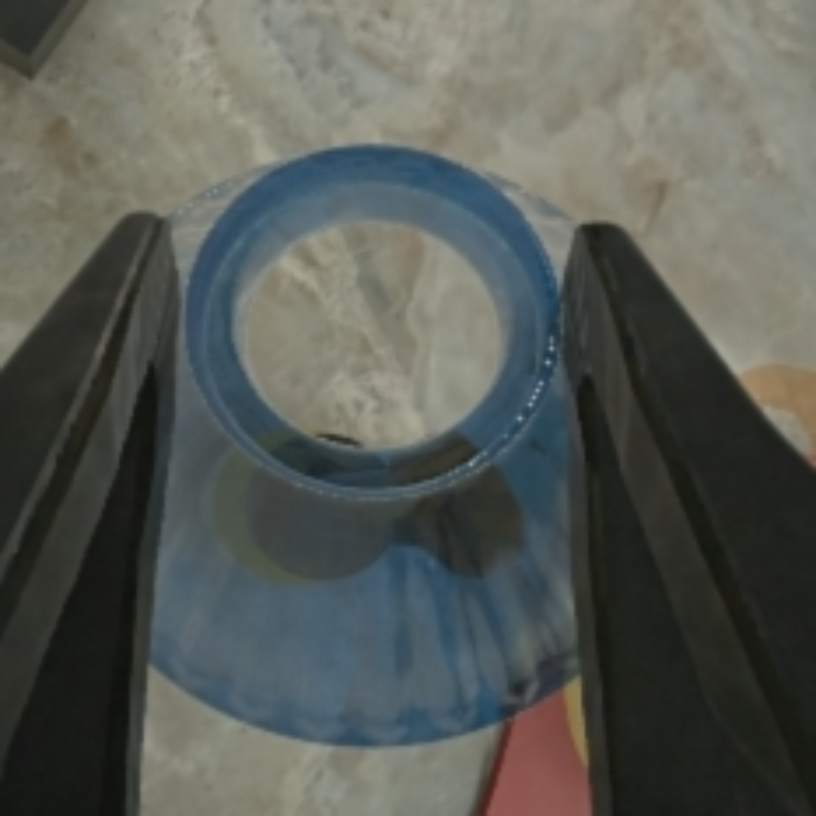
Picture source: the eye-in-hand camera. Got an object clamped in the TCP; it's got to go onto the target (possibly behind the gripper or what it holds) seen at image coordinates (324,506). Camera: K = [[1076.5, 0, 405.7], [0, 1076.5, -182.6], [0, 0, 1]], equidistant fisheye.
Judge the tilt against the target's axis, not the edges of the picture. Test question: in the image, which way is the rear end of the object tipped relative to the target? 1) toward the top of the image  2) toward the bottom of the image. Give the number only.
1

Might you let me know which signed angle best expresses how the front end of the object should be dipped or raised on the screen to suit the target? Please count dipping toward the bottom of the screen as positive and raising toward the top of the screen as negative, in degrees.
-4°

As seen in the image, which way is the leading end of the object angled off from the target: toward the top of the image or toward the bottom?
bottom

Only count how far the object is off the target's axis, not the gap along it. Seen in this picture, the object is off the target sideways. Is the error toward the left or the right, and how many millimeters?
Toward the left, 2.0 mm

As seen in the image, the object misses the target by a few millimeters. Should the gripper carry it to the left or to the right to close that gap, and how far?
To the right, 2.0 mm

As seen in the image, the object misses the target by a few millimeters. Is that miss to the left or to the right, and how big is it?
To the left, 2.0 mm

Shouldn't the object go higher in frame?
No

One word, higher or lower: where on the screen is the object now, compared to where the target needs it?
higher

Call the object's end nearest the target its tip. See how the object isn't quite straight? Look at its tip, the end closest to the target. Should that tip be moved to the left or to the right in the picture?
Left

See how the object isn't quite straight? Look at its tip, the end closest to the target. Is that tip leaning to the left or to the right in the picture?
Right

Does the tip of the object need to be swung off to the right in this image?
No.
